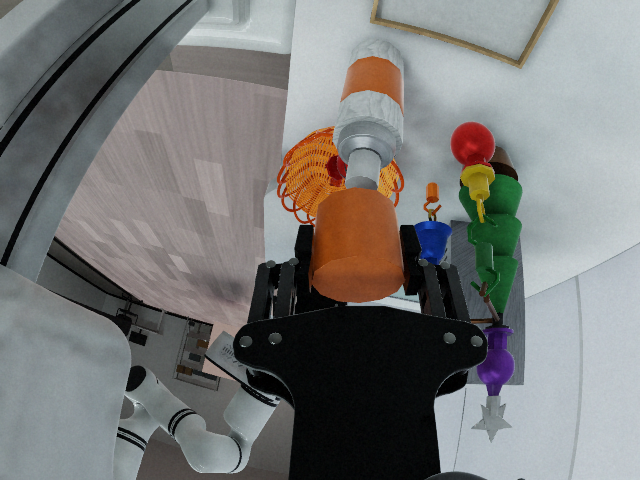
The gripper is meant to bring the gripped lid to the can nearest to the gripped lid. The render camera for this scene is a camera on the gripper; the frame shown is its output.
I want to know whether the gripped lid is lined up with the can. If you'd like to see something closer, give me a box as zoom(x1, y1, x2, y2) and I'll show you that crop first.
zoom(260, 130, 460, 330)
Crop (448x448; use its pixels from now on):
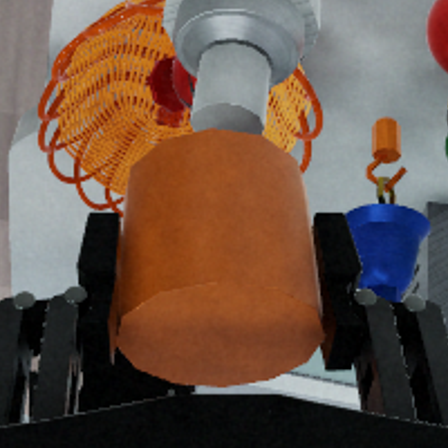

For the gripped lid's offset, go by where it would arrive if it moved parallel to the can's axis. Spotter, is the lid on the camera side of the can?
No

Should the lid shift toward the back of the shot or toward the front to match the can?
Toward the front

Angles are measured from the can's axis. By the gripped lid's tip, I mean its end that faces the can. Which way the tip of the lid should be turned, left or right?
It should be turned to the right.

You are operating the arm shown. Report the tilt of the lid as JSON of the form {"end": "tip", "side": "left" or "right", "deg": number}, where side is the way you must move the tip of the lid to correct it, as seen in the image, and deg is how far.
{"end": "tip", "side": "right", "deg": 8}

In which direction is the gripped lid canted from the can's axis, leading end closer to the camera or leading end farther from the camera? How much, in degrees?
Farther, 11°
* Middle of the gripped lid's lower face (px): [215, 193]
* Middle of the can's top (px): [226, 126]
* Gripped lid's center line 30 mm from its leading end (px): [219, 301]
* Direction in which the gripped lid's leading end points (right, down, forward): [0.04, -0.80, 0.60]
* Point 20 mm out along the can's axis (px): [217, 196]
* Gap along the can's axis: 17.4 mm
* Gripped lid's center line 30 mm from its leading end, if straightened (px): [198, 311]
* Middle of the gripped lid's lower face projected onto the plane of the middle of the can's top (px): [223, 134]
